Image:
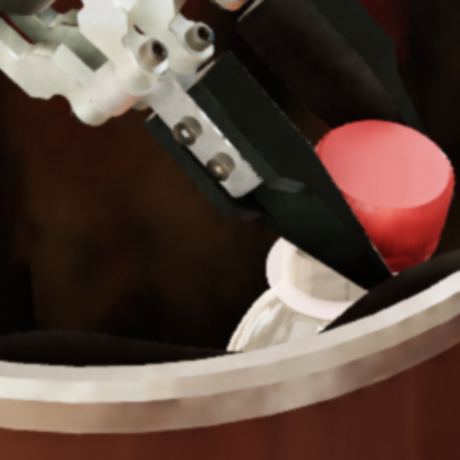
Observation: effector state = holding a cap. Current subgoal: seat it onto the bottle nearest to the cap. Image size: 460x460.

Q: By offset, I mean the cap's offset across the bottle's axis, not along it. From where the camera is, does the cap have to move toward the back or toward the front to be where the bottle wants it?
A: back

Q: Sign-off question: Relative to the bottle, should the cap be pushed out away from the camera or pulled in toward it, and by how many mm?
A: Out away from the camera, 5.8 mm

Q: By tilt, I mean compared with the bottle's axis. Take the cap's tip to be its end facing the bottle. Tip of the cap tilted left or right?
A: Left

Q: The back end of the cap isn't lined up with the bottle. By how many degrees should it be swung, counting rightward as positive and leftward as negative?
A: -9.3°

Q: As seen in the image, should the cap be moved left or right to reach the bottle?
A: Left

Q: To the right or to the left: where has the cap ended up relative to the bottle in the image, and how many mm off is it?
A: To the right, 6.1 mm
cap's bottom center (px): [369, 223]
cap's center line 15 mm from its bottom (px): [382, 172]
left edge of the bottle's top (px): [266, 263]
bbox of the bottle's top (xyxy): [267, 218, 412, 315]
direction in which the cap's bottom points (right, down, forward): [-0.09, 0.69, 0.72]
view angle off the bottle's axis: 47.8 degrees
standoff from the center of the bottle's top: 17.6 mm
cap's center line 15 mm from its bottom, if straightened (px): [371, 169]
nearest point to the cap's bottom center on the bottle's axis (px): [341, 205]
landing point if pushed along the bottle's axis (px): [366, 283]
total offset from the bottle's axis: 8.4 mm
